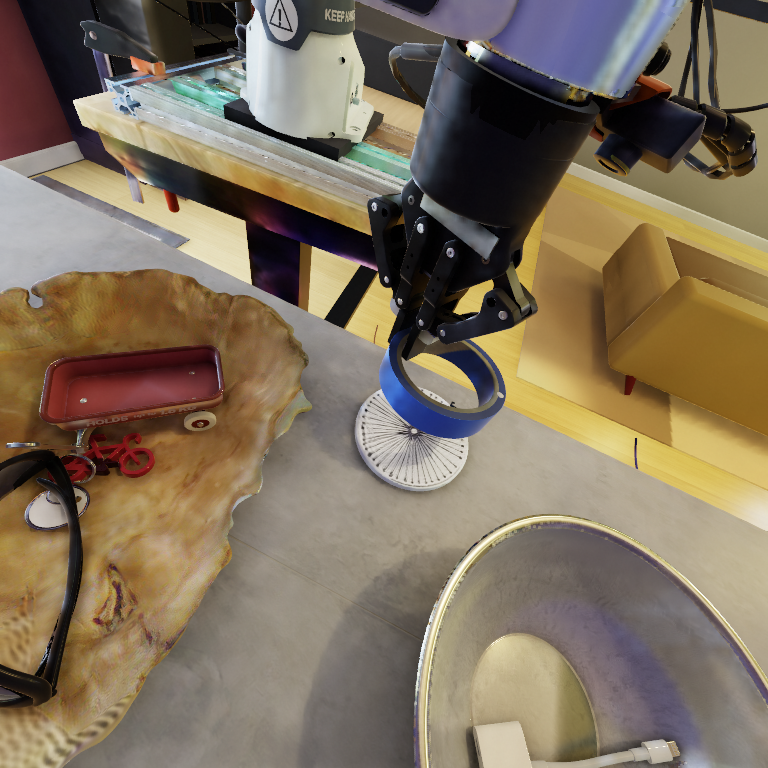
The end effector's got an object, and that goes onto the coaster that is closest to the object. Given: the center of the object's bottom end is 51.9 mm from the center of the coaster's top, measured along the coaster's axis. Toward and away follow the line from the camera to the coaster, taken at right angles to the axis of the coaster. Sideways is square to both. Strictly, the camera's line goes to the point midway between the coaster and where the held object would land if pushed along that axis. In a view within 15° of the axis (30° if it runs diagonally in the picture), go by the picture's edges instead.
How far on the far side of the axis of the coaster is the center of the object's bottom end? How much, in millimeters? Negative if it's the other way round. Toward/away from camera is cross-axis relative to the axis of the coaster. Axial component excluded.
+11
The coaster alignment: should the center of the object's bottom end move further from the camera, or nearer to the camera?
Nearer
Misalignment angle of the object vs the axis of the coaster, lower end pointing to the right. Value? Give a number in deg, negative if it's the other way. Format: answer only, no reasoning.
-3
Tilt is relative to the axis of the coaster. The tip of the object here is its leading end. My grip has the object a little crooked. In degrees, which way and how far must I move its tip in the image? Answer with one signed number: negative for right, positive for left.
-3°
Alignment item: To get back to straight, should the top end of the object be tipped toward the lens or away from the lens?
The top end should be tipped 5° toward the lens.
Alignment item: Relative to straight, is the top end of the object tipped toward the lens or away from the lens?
The top end is tipped 5° away from the lens.
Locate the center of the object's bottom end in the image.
[435, 387]
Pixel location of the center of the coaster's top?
[413, 431]
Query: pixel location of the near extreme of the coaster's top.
[386, 478]
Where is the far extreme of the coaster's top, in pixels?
[435, 393]
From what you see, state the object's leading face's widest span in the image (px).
121
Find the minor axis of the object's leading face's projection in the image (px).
81
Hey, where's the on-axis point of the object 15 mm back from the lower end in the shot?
[443, 375]
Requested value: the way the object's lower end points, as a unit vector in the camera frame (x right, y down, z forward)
[-0.30, 0.62, 0.72]
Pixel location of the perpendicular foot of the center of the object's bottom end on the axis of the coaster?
[432, 398]
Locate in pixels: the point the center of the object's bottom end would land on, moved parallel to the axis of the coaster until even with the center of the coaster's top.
[416, 421]
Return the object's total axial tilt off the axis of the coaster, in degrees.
6
